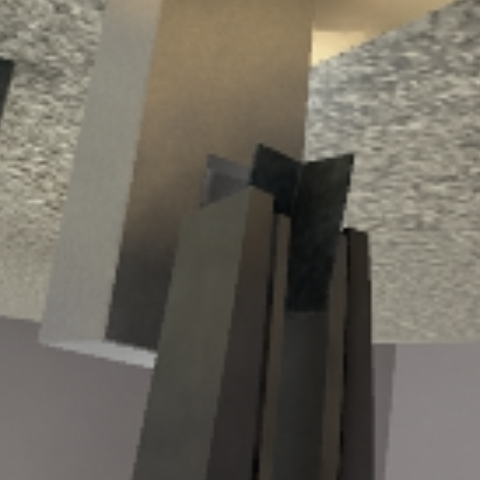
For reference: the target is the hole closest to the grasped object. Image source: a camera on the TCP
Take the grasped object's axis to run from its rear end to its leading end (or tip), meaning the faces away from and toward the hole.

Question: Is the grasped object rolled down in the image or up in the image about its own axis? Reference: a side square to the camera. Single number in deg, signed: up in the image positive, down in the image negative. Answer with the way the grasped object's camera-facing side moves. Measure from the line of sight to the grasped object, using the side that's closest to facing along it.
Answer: +22.8
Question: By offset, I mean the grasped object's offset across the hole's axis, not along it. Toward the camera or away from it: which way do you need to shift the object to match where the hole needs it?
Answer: Away
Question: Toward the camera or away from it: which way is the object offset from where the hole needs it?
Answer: Toward
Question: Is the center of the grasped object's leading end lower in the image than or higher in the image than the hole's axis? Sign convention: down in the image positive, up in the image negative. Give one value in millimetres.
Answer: 0
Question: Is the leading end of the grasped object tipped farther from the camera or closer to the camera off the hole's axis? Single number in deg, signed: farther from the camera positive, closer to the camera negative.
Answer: +2.0
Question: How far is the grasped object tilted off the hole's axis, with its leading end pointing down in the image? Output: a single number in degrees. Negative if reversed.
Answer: -4.6
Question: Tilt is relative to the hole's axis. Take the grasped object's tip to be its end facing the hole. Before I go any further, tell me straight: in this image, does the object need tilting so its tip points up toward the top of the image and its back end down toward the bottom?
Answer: No
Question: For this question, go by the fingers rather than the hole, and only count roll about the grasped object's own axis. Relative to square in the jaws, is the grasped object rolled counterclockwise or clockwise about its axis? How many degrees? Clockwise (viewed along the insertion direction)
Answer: Clockwise, 0.4 degrees
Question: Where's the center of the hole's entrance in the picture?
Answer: [228, 238]
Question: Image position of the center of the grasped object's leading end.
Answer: [262, 231]
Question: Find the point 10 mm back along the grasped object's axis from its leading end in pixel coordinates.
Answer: [306, 226]
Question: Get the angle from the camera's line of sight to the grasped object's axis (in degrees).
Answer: 37.7 degrees
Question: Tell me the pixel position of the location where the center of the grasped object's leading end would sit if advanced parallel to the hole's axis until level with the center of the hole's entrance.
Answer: [185, 248]
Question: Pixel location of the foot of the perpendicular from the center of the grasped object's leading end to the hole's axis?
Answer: [306, 219]
